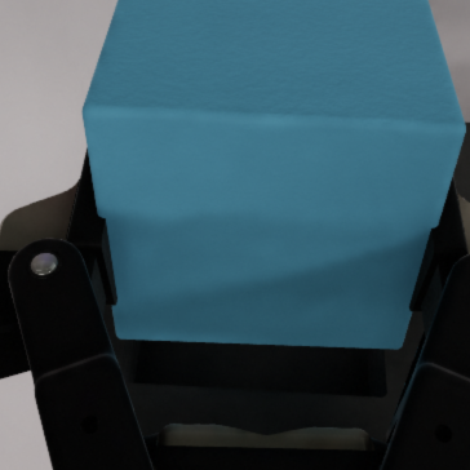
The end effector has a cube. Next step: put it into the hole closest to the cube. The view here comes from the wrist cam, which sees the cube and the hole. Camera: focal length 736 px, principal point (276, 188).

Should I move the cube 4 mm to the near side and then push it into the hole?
No. That move goes the wrong way. Swing the cube's tail end 7° to the near side, pivoting on its leading end. Move the cube 4 mm to the far side. Then push it straight in.

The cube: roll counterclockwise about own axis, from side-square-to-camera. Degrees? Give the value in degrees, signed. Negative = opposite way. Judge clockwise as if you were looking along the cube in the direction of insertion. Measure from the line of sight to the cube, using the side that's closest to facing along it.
2

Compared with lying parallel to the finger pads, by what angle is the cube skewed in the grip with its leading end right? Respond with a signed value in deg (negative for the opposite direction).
0
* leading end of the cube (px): (262, 240)
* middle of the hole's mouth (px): (259, 275)
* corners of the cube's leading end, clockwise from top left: (152, 152), (375, 163), (402, 352), (115, 341)
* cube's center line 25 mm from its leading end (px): (267, 161)
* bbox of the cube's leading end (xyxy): [115, 152, 402, 352]
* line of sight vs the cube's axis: 43°
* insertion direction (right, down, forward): [-0.06, 0.64, 0.76]
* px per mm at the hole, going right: 3.8
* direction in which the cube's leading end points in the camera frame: [-0.06, 0.73, 0.68]
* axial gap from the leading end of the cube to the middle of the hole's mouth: 20 mm
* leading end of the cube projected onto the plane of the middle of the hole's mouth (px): (258, 286)
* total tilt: 7°
